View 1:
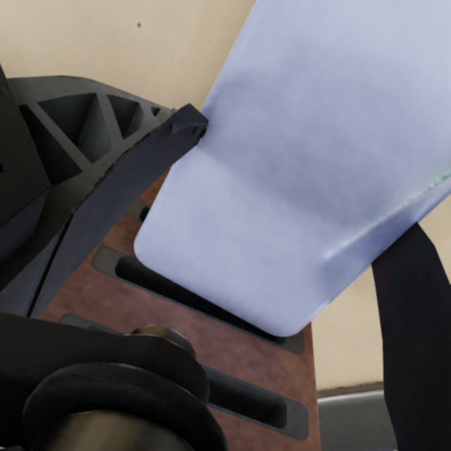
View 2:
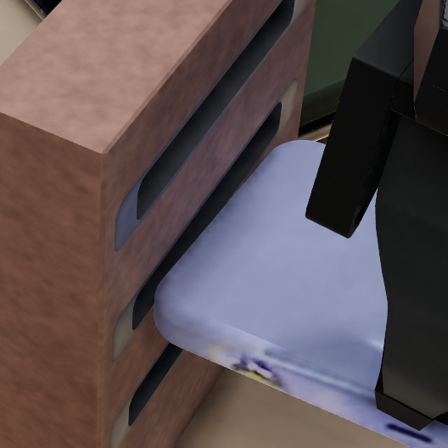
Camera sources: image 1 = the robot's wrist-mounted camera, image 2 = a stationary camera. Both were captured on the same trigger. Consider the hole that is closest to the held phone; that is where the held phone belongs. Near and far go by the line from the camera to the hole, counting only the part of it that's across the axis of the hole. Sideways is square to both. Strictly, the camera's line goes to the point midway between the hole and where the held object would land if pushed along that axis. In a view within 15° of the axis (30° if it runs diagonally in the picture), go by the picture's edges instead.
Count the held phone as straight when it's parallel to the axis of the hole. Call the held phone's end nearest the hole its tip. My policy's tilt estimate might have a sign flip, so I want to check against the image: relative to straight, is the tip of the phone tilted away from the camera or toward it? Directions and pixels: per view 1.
The tip is tilted away from the camera.

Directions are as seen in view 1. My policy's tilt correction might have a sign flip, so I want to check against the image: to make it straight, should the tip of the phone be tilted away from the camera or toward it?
The tip should be tilted toward the camera.

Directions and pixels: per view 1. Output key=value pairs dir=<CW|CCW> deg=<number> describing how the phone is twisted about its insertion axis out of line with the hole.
dir=CW deg=6

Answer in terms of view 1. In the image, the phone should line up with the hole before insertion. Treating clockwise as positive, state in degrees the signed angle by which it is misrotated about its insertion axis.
+6°

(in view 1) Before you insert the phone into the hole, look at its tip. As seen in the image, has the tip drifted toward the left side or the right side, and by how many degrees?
The left side, 2 degrees

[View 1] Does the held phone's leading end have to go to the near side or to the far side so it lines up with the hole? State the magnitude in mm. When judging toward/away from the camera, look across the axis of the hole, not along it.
2.5 mm to the near side

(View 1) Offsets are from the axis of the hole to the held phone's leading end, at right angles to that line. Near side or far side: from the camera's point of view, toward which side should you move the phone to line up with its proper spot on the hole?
Near side
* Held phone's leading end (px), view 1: x=210, y=295
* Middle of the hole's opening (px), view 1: x=204, y=301
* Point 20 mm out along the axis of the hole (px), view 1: x=229, y=265
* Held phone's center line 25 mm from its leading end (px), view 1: x=243, y=252
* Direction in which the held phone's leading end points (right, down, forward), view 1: [-0.45, 0.66, 0.60]
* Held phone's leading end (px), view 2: x=216, y=223
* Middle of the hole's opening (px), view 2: x=211, y=208
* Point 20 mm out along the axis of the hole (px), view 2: x=299, y=245
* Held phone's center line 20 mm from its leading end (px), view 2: x=304, y=257
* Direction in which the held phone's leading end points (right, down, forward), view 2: [-0.85, -0.32, 0.41]
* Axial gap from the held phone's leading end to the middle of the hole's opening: 1.8 mm
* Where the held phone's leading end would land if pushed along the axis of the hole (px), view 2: x=208, y=219
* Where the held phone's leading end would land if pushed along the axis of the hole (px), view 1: x=208, y=298

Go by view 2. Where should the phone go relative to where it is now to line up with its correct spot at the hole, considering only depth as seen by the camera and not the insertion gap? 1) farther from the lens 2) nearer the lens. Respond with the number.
2

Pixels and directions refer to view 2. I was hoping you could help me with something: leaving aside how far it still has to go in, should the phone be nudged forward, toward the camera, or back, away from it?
forward

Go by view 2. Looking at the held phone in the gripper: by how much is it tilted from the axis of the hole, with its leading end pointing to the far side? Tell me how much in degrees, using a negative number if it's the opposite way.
3
